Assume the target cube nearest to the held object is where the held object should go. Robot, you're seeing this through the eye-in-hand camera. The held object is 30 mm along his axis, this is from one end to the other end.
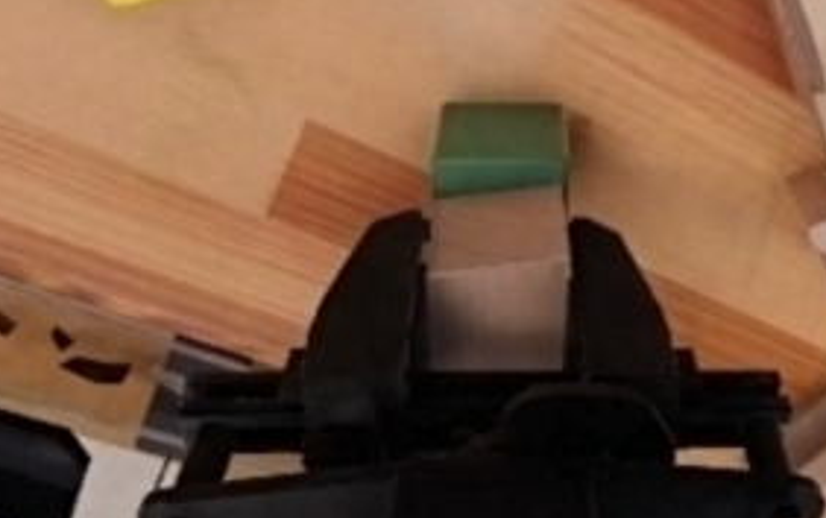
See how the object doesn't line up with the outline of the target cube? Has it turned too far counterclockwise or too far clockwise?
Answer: counterclockwise
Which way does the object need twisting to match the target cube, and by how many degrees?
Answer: Clockwise, 7°
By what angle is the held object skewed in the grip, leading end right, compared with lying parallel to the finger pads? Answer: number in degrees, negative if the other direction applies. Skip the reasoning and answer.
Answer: 0
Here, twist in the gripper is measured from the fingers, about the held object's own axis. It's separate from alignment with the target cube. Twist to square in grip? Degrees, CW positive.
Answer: +9°
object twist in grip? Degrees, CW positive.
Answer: -9°
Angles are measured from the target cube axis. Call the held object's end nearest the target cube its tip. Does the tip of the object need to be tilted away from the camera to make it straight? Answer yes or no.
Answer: no
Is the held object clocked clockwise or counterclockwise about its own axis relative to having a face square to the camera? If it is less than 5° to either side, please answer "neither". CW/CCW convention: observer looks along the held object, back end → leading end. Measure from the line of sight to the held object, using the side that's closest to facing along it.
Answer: Counterclockwise
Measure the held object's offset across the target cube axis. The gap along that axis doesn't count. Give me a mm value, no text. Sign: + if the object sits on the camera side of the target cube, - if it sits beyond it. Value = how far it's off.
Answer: -6.2
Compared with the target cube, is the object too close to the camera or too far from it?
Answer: Too far
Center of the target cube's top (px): (501, 218)
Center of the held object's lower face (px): (500, 249)
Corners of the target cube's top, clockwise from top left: (429, 158), (569, 158), (566, 272), (439, 273)
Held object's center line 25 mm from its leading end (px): (500, 317)
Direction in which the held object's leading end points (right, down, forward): [-0.08, -0.57, 0.82]
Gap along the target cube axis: 2.8 mm
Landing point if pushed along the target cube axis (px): (501, 242)
